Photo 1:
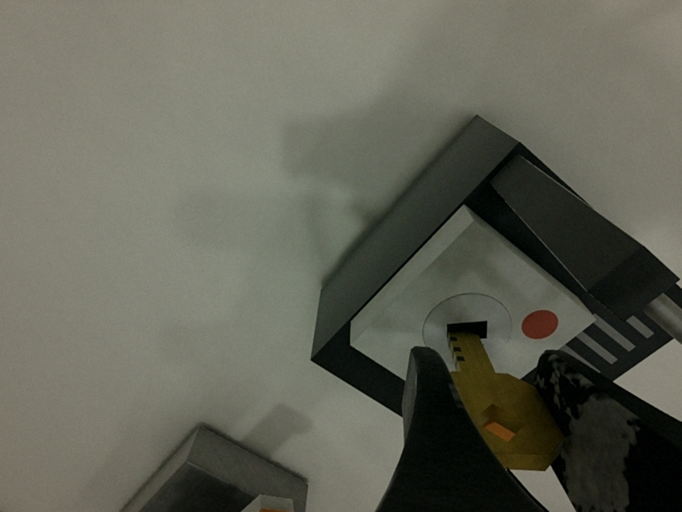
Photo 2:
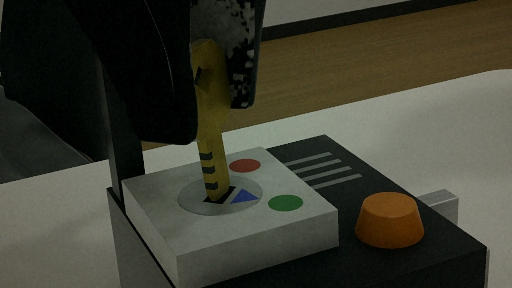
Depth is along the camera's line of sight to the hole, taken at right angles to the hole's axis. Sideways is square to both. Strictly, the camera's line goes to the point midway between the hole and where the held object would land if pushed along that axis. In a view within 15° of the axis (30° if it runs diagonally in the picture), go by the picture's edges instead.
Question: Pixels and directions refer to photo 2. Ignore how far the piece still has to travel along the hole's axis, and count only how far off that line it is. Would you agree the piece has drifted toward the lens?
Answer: Yes
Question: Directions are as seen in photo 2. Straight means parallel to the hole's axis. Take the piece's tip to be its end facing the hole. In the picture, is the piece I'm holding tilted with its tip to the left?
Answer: No
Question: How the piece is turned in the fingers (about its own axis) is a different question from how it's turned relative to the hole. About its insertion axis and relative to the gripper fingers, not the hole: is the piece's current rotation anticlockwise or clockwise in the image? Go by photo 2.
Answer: anticlockwise
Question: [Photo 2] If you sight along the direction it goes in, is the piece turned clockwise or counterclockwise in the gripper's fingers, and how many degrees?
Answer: Counterclockwise, 3 degrees
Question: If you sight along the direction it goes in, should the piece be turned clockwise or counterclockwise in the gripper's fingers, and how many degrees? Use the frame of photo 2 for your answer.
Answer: Clockwise, 3 degrees
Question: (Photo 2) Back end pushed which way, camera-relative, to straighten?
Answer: Toward the camera.
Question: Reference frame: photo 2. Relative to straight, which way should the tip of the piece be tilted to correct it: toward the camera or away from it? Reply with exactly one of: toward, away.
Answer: away
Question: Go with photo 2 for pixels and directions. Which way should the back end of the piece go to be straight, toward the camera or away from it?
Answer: Toward the camera, by 2°.
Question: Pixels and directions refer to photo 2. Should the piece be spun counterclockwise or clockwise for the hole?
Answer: Counterclockwise
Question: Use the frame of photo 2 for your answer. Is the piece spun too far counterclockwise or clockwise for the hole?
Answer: Clockwise
